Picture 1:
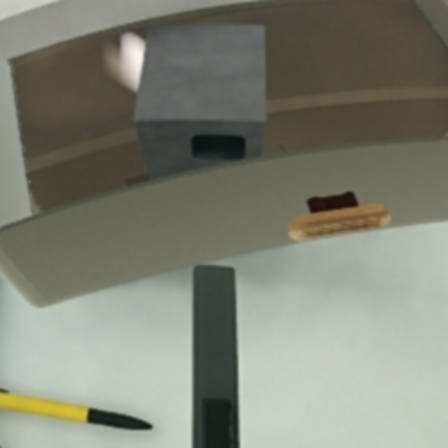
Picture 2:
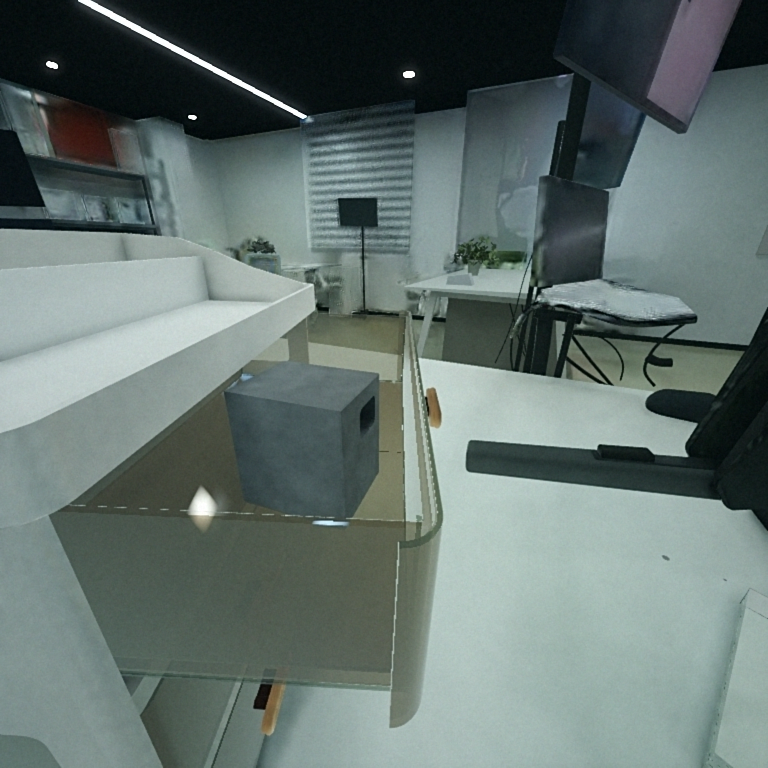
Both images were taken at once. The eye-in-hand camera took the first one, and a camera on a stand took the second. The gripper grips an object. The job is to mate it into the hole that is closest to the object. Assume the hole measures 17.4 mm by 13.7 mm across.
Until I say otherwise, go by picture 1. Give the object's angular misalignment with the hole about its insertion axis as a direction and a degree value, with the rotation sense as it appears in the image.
clockwise 7 deg
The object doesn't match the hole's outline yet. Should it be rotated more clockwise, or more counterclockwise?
It should be rotated more counterclockwise.
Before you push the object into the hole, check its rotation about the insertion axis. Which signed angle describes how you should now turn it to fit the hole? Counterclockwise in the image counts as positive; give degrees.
+7°
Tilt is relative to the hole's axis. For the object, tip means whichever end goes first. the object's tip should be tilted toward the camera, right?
yes
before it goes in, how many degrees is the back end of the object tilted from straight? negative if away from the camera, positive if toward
+5°
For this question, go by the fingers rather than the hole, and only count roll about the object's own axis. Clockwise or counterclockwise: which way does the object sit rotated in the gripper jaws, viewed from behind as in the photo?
Clockwise
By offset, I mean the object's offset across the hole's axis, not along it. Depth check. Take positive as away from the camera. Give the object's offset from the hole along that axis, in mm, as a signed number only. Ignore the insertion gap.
+10
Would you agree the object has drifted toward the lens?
No
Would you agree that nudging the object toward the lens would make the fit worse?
No
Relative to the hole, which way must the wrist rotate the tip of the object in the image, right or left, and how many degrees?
Right, 3 degrees
